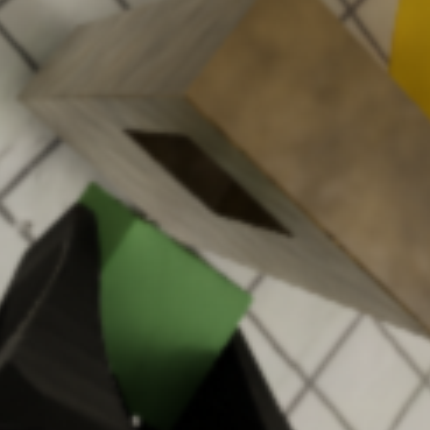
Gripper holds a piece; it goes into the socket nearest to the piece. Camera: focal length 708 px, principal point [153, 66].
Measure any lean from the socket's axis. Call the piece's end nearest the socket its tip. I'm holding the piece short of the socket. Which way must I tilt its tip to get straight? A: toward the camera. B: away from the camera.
B
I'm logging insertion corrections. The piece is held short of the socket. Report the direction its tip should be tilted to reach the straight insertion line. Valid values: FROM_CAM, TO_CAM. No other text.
FROM_CAM
